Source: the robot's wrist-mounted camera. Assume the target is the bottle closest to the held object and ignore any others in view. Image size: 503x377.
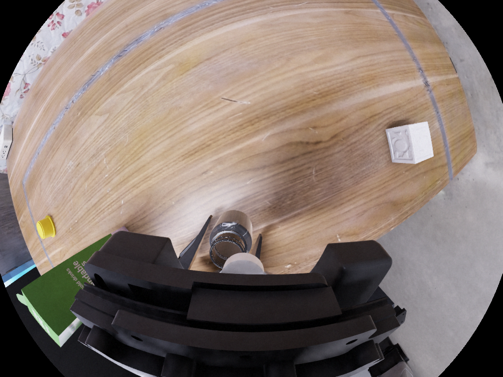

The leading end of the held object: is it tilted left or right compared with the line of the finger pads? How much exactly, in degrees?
Unclear from this view: probably between 3° left and 31° right. A closer look or another angle would help.
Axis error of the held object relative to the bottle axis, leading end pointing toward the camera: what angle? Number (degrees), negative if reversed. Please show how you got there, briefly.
If it were straight, the held object would be seen about 35° from end-on
It's seen about 24° from end-on
Its tail end leans 35 - 24 = 11° toward the camera, so its leading end points away from the camera
=> -11
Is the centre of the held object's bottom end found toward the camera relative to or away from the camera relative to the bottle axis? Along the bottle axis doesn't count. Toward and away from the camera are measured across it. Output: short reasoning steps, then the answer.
Leading end at (243,271), bottle at (226,255)
Gap along the axis ≈ 6.8 mm
Pushed straight on, it lands at (243,267)
Its miss has a component of 8.8 px away from the camera
Scale that way ≈ 0.88 px/mm
Offset = 8.8 / 0.88 = 10.0 mm
=> Away
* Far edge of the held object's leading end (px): (240,288)
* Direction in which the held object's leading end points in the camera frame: [0.00, 0.04, 1.00]
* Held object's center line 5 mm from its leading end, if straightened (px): (243,274)
